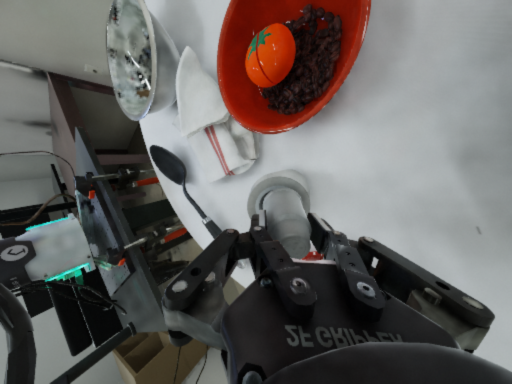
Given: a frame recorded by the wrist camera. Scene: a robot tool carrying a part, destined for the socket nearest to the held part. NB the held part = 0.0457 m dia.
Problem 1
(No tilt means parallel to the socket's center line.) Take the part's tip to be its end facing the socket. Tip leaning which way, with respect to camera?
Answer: Toward the camera.

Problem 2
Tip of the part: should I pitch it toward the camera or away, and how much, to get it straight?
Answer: Away, 6°

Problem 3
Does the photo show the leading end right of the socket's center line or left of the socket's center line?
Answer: right

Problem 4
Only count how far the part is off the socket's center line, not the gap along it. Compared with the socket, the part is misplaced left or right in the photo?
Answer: Right

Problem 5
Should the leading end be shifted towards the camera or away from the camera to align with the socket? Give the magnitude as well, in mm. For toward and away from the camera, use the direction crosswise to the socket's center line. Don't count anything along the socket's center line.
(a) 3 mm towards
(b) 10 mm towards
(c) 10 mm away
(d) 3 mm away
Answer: d

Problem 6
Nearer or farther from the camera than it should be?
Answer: nearer

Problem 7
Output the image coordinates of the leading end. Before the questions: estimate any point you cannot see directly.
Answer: (282, 204)

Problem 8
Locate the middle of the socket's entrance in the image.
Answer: (278, 207)

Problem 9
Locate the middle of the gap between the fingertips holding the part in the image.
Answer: (285, 219)

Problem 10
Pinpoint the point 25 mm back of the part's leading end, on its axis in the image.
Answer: (285, 216)

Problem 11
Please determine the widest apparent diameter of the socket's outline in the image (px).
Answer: 39

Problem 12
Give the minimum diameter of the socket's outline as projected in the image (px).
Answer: 35

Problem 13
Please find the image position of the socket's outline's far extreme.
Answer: (281, 224)

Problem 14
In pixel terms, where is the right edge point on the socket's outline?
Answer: (297, 203)

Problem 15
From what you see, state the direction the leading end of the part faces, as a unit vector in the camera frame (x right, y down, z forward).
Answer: [0.03, -0.41, 0.91]

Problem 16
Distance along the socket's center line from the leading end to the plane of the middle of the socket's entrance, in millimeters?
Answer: Hard to tell from this far: probably 0 to 8 mm. A closer look would settle it.

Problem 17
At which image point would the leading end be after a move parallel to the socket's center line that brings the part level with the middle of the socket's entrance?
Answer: (282, 204)

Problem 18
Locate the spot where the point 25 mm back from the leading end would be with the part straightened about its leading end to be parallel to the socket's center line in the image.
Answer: (284, 214)
